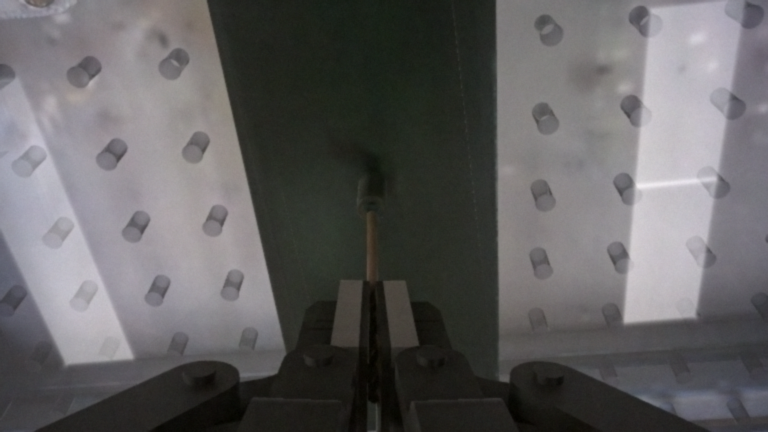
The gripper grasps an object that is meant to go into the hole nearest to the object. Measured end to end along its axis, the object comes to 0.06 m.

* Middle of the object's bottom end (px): (371, 214)
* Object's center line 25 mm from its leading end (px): (372, 278)
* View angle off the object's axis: 37°
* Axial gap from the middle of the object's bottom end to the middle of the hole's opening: 0.003 m
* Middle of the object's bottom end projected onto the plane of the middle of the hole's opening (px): (372, 209)

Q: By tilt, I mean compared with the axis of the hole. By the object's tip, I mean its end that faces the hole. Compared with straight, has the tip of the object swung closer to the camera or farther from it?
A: closer

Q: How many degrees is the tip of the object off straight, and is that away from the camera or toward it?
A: 6°, toward the camera

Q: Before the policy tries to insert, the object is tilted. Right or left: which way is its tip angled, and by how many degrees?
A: Left, 2 degrees
